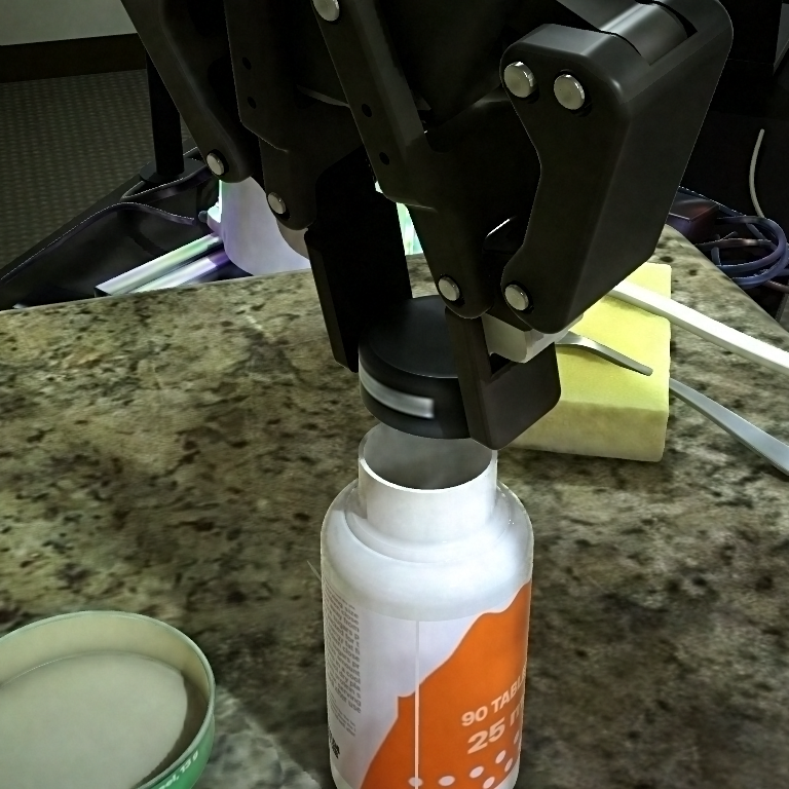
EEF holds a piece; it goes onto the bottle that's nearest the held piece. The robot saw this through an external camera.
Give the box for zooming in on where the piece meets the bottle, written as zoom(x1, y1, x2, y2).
zoom(340, 270, 680, 610)
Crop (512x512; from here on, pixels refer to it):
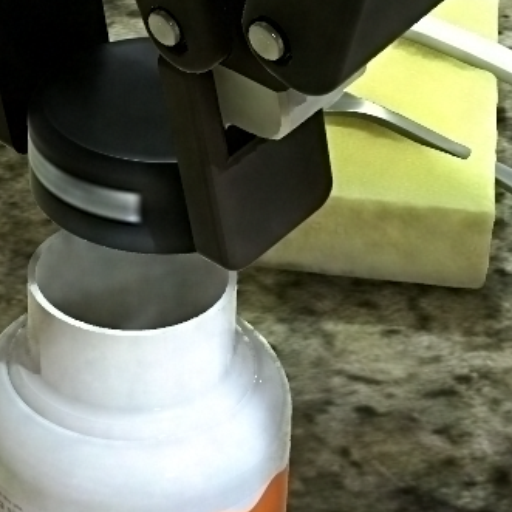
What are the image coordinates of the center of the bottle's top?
(132, 272)
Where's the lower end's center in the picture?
(164, 179)
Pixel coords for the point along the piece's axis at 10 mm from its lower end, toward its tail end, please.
(165, 122)
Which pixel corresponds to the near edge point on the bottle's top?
(130, 336)
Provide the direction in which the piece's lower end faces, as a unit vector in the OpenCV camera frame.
[0.02, 0.84, 0.54]
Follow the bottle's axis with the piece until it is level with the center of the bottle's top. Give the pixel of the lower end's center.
(163, 255)
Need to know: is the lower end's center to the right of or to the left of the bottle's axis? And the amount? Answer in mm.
Right, 4.7 mm
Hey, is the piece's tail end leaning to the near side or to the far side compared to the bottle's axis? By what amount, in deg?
0°
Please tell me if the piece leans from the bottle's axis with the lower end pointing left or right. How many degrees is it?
Right, 1°
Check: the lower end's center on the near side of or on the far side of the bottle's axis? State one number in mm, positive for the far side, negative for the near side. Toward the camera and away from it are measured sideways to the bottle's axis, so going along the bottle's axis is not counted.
4.6
